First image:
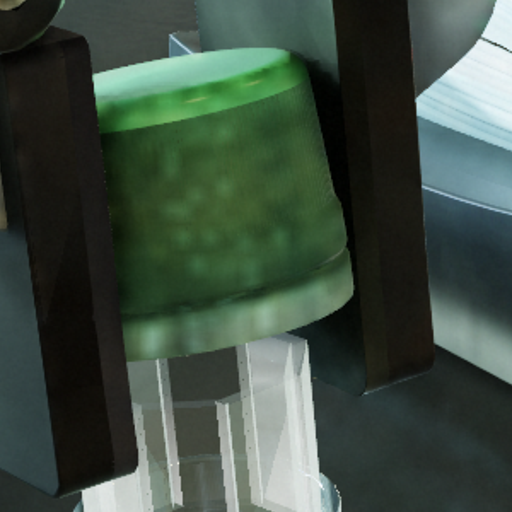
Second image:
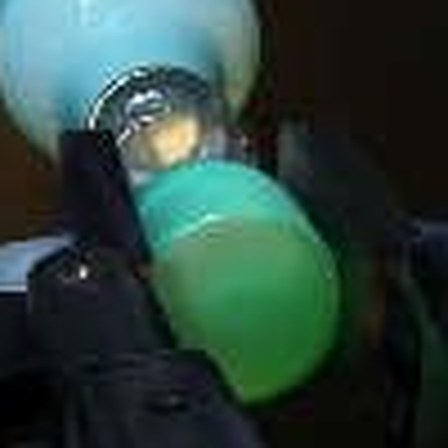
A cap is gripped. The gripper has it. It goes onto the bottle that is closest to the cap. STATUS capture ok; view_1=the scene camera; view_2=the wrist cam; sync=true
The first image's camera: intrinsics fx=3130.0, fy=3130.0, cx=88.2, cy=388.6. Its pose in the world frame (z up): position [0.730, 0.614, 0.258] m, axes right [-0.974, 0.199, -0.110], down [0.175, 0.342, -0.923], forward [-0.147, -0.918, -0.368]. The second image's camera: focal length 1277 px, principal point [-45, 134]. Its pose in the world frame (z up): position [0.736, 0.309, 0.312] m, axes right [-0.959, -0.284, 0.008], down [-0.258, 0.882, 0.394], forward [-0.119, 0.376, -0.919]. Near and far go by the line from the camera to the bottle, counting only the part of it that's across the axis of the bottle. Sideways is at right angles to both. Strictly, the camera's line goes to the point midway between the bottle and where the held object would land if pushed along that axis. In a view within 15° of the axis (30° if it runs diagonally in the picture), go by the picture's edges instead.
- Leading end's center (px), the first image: [202, 320]
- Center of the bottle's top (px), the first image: [188, 363]
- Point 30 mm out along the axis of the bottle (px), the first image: [152, 17]
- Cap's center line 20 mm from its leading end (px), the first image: [157, 84]
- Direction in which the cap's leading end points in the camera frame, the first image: [0.19, 0.96, 0.22]
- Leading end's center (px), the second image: [205, 253]
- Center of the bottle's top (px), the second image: [193, 227]
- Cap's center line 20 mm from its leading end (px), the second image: [239, 309]
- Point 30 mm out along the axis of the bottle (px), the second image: [242, 352]
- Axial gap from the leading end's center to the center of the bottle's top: 4.1 mm
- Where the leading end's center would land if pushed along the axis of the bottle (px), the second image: [199, 237]
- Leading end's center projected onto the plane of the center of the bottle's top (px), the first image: [207, 366]
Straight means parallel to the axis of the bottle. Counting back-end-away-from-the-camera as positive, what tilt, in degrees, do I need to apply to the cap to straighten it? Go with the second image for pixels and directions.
9.2 degrees
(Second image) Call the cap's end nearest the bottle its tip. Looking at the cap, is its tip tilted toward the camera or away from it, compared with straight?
away
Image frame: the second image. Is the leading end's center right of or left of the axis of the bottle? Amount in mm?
Right, 0.2 mm
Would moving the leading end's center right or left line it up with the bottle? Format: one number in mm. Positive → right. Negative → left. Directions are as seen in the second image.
-0.2
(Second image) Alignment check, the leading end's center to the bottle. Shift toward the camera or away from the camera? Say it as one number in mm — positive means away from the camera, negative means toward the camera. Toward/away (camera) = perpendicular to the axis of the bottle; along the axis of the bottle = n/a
-1.8
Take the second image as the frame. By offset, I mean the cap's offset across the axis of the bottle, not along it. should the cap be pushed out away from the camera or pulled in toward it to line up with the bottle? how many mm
pulled in toward the camera, 1.8 mm
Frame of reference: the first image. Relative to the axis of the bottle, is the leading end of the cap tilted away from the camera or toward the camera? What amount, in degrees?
Toward, 8.6 deg
